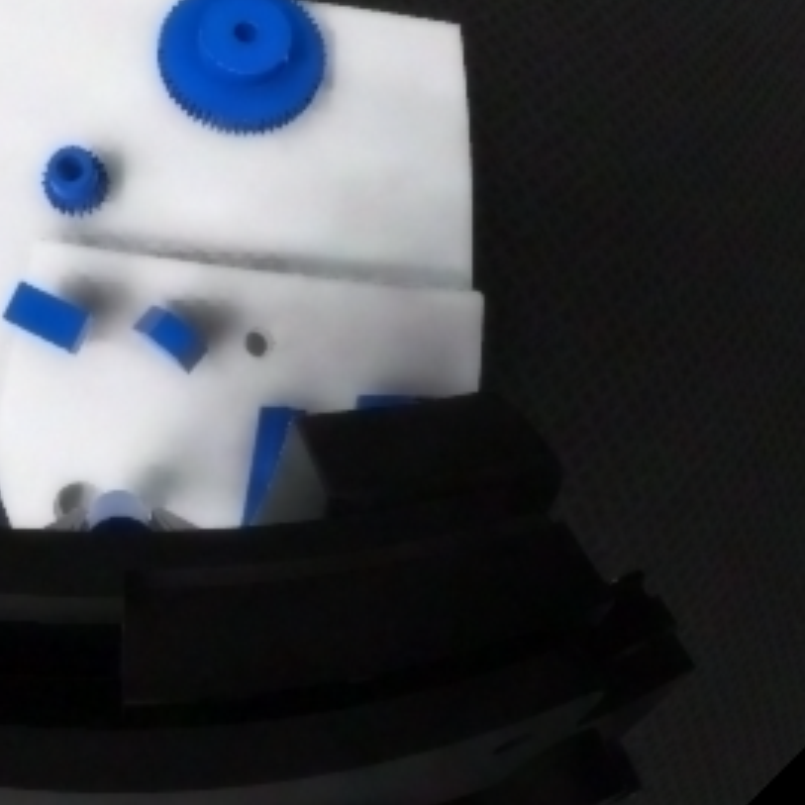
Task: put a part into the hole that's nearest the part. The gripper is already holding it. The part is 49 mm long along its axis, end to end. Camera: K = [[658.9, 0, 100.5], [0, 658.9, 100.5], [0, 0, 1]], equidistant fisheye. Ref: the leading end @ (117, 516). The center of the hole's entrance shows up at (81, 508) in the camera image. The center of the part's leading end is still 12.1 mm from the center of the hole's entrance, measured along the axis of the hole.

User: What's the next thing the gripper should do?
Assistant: Tilt the part's back end 3° to the left, pivoting on its leading end. Move the part 11.2 mm to the left. Then guide it straight in.
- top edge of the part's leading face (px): (117, 489)
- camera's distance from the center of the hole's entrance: 20.7 cm
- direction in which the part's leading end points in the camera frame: [0.01, 0.45, 0.89]
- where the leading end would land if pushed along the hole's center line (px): (119, 509)
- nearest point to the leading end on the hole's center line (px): (77, 515)
